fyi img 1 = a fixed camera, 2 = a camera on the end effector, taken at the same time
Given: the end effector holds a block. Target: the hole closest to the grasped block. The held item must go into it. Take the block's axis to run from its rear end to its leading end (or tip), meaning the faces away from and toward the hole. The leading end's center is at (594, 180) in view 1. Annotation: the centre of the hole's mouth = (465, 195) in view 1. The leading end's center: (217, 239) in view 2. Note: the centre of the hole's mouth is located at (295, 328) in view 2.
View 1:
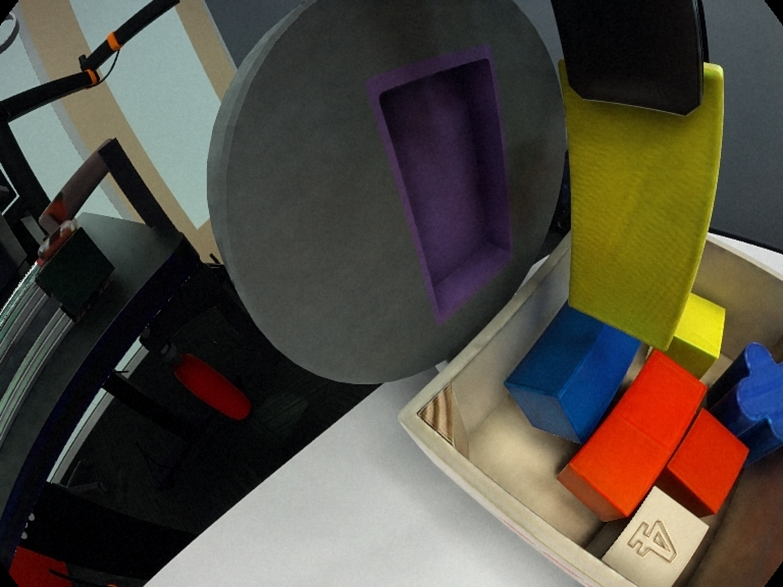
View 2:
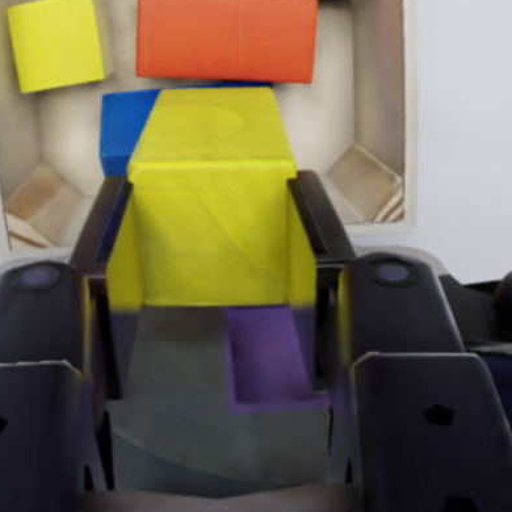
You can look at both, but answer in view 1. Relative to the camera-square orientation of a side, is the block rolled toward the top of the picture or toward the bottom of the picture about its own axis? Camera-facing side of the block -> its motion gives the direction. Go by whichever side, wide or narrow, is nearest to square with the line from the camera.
down
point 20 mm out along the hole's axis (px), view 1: (534, 220)
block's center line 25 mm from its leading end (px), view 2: (215, 134)
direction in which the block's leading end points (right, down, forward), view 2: [0.01, 0.91, 0.41]
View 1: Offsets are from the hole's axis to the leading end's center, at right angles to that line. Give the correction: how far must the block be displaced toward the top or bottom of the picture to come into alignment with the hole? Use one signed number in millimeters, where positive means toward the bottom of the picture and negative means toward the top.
+13.5 mm
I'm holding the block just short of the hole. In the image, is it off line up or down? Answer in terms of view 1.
up
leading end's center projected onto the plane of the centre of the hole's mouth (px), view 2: (219, 338)
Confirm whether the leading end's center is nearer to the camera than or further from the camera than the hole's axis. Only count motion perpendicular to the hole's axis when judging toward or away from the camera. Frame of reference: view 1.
further
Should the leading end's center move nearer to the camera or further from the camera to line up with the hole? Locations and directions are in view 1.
nearer
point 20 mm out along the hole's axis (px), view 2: (297, 254)
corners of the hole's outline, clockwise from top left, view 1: (376, 93), (488, 57), (510, 255), (440, 316)
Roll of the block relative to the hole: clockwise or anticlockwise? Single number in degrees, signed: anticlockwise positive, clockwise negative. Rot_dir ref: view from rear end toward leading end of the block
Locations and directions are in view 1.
-3
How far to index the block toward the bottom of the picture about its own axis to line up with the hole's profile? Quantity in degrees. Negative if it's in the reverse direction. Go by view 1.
3
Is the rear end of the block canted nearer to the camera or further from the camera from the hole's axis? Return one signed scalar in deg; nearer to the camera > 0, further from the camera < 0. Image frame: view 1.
3
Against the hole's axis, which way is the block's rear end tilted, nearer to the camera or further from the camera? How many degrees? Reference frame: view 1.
nearer, 3°
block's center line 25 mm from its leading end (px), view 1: (694, 209)
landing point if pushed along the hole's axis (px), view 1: (508, 155)
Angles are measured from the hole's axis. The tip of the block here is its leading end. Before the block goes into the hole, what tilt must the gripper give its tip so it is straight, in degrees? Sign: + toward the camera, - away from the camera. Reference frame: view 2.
+6°
